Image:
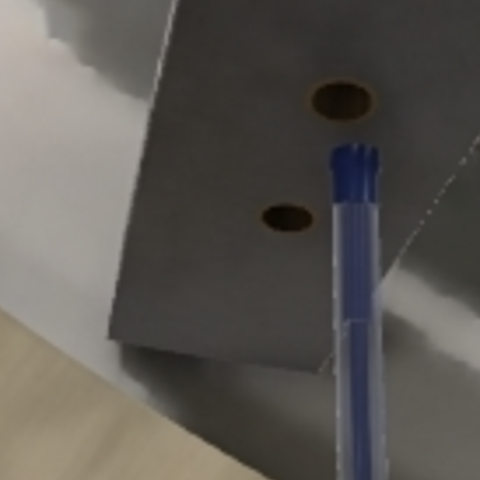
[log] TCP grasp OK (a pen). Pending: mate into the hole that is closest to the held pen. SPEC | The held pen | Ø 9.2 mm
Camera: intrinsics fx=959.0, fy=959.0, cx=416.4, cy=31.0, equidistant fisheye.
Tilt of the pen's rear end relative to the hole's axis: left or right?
right

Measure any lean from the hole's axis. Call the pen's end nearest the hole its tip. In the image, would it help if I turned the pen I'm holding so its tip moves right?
Yes

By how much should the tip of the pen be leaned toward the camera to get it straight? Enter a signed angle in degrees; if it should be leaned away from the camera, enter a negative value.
-16°

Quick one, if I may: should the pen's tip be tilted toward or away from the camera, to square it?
Away

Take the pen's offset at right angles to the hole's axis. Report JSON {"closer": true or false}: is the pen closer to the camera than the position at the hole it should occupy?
{"closer": false}
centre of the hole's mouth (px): (341, 101)
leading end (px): (354, 153)
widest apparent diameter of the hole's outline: 62 px
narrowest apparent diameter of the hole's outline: 38 px
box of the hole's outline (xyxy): [310, 82, 372, 120]
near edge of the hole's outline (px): (342, 81)
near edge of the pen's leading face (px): (355, 143)
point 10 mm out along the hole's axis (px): (340, 148)
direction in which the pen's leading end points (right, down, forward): [-0.04, -0.88, 0.47]
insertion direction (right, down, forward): [-0.03, -0.72, 0.69]
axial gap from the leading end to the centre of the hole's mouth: 5.7 mm
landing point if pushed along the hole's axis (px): (355, 127)
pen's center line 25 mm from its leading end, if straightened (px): (352, 278)
